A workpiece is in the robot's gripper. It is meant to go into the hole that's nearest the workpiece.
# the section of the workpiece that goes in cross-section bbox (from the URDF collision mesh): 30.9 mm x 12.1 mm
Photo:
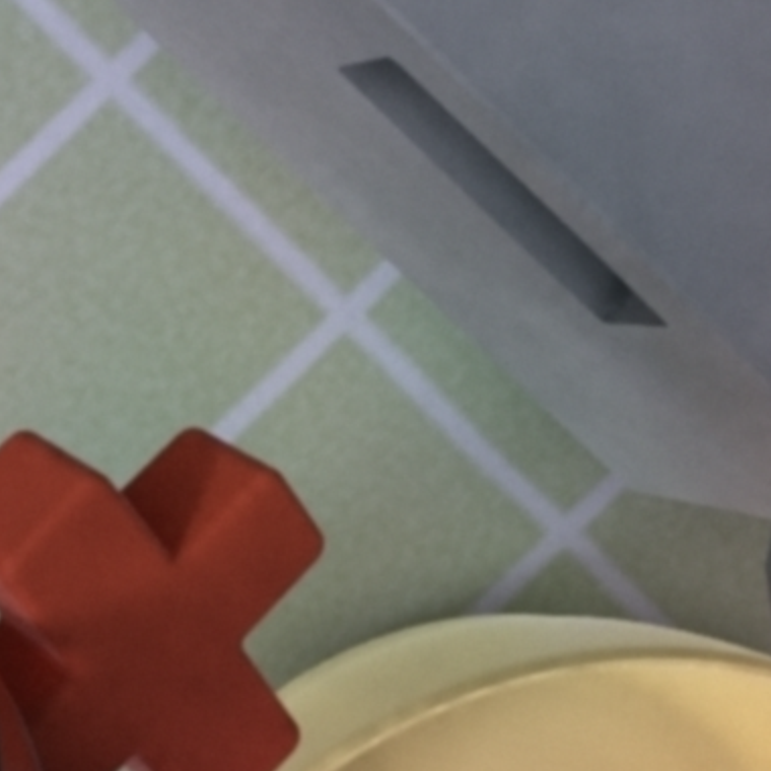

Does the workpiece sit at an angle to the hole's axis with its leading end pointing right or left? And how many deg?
4° right

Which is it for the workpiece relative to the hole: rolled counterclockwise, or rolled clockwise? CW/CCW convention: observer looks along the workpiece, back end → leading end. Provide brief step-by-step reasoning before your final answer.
Across its leading end, its midline runs from (232, 437) to (293, 519)
Matched to the hole, that would run from (222, 433) to (304, 524)
So it's rolled about 22° clockwise
=> clockwise

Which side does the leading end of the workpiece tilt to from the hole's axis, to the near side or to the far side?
far side
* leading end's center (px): (263, 479)
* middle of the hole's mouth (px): (500, 195)
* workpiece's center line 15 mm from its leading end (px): (129, 618)
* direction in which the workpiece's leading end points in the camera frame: [0.69, -0.67, 0.26]
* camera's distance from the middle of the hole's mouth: 19.9 cm
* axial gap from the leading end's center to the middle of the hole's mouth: 29.7 mm
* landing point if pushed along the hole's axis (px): (497, 194)
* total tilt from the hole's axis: 6°
